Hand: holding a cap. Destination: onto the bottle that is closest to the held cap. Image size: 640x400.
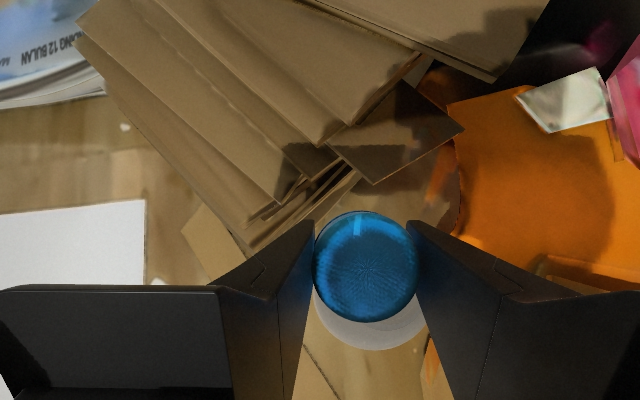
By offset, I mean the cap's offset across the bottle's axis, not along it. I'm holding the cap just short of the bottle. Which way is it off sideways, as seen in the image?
Left.
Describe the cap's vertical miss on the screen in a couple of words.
Too far up
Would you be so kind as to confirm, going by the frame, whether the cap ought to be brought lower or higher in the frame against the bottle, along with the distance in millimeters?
Lower, 9.3 mm
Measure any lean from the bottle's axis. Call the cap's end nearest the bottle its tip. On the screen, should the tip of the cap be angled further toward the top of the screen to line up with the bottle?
No
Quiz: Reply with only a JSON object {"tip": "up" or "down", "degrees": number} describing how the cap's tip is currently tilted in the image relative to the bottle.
{"tip": "up", "degrees": 12}
